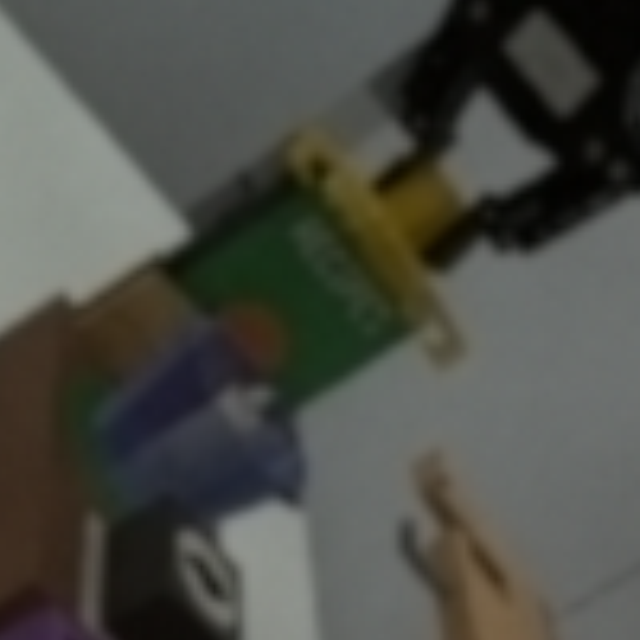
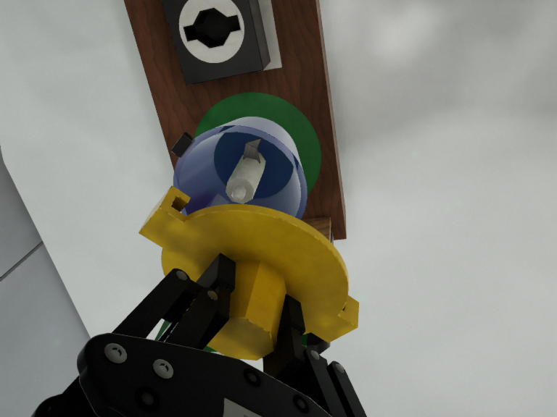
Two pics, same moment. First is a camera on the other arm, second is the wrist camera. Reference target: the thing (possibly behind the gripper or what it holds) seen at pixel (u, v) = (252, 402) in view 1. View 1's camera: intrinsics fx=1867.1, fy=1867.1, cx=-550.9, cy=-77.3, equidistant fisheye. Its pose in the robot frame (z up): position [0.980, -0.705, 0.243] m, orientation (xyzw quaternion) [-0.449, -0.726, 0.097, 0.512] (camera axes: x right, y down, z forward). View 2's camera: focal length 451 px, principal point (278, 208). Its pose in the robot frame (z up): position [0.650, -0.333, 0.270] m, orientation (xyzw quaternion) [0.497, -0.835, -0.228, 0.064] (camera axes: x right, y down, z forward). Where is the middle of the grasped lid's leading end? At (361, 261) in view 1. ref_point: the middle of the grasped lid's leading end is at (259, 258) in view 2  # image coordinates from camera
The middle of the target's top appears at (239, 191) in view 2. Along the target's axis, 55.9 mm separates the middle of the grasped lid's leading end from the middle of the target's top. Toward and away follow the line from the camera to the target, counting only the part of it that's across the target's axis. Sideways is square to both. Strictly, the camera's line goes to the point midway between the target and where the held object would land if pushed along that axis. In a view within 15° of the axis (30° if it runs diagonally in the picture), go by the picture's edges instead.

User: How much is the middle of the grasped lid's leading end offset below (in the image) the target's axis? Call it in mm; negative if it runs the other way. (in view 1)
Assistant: -18.6

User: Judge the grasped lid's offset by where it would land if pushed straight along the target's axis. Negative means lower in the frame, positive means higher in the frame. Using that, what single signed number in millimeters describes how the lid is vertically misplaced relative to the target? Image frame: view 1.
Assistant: +18.6 mm
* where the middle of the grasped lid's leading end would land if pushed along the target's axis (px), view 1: (220, 356)

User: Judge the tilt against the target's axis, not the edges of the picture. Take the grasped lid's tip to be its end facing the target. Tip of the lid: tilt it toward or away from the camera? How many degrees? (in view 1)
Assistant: Away, 15°
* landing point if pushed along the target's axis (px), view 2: (277, 196)
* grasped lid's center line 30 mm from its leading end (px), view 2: (241, 323)
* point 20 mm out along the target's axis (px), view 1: (302, 370)
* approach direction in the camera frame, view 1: [-0.66, 0.60, 0.46]

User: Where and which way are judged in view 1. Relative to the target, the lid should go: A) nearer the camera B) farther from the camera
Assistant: B

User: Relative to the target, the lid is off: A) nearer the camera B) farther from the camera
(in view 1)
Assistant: A
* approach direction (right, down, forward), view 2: [0.12, -0.44, 0.89]
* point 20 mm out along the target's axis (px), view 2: (230, 209)
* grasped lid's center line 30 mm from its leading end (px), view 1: (438, 205)
